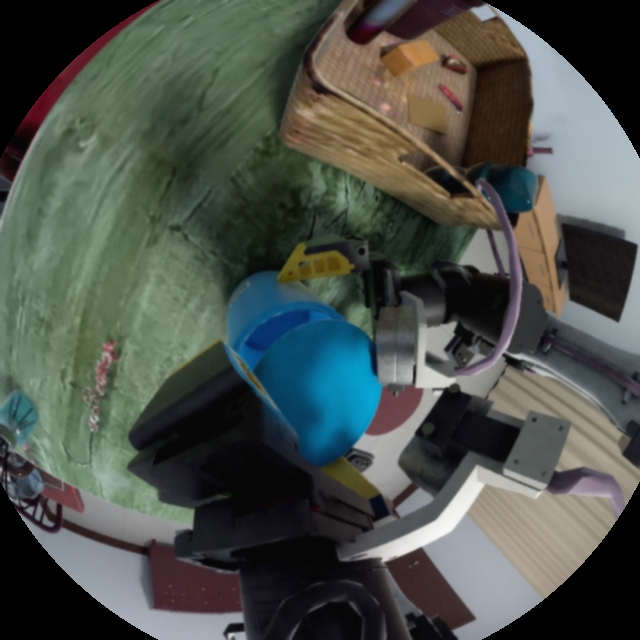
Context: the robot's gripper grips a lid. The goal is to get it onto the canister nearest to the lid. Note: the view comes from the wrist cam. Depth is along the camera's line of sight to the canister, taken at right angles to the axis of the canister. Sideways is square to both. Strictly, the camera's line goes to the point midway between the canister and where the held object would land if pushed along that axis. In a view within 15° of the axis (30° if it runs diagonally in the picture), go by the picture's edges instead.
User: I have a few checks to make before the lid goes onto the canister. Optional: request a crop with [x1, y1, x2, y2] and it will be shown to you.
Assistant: [190, 260, 490, 560]
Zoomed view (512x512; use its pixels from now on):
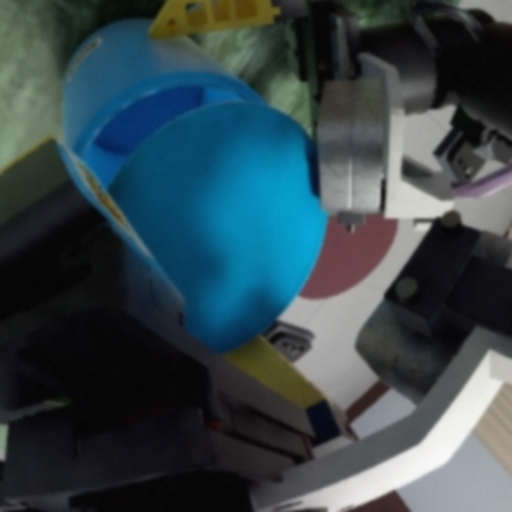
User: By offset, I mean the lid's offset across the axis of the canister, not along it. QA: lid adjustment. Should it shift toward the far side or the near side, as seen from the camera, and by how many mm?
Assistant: Near side, 5.1 mm
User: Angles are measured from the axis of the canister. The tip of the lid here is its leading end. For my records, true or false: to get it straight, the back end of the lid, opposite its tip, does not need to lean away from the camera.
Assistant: False
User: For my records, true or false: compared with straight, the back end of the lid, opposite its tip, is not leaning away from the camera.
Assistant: True
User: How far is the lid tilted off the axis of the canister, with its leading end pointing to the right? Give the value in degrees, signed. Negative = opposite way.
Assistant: -18
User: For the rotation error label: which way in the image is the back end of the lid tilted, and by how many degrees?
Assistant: Right, 18°
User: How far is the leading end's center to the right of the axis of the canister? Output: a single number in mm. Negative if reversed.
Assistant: +3.0
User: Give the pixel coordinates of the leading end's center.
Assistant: (224, 240)
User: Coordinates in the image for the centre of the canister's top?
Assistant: (183, 183)
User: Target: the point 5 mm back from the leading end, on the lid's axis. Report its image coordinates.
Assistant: (232, 246)
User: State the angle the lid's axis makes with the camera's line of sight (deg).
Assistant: 43°
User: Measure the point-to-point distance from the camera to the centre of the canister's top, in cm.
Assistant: 17.6 cm
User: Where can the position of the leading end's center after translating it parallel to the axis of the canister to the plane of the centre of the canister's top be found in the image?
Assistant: (194, 189)
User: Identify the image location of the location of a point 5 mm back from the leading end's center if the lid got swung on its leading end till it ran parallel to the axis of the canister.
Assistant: (229, 249)
